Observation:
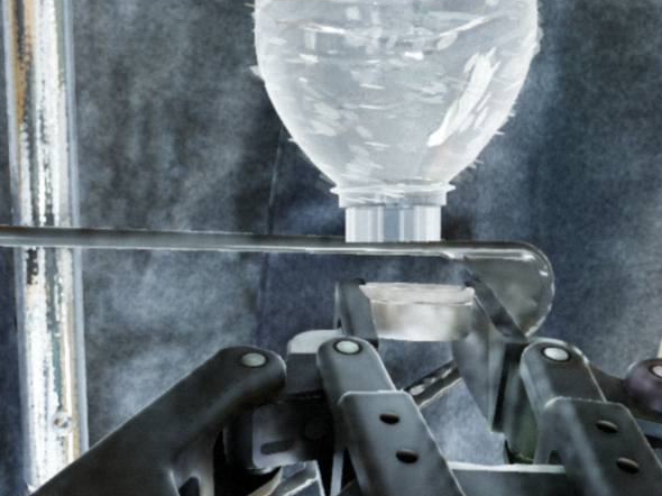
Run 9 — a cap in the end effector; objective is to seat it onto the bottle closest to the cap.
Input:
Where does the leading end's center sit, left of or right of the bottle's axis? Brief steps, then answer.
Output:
Leading end at [415, 286], bottle at [391, 241]
Gap along the axis ≈ 11.1 mm
Pushed straight on, it lands at [415, 241]
Its miss has a component of 23.4 px right
Scale that way ≈ 4.14 px/mm
Offset = 23.4 / 4.14 = 5.7 mm
So: right
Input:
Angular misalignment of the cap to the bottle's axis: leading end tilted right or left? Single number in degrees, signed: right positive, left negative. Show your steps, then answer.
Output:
Leading end at [415, 286]
10 mm back along its center line: [413, 326]
If it were straight, that would be at [414, 326]
The difference has a component of 1.4 px left
At about 4.07 px/mm, that's 1.4 / 4.07 = 0.3 mm
Its tail end leans asin(0.3 / 10) = 2° that way, so its leading end points right
So: +2
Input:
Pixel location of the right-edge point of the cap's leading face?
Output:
[473, 288]
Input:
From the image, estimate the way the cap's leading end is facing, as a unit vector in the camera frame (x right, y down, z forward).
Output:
[0.03, -1.00, -0.06]
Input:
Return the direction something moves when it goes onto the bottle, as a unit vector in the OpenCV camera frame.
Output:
[-0.01, -1.00, -0.07]
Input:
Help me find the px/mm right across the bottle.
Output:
4.2
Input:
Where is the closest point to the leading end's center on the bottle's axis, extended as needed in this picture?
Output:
[391, 287]
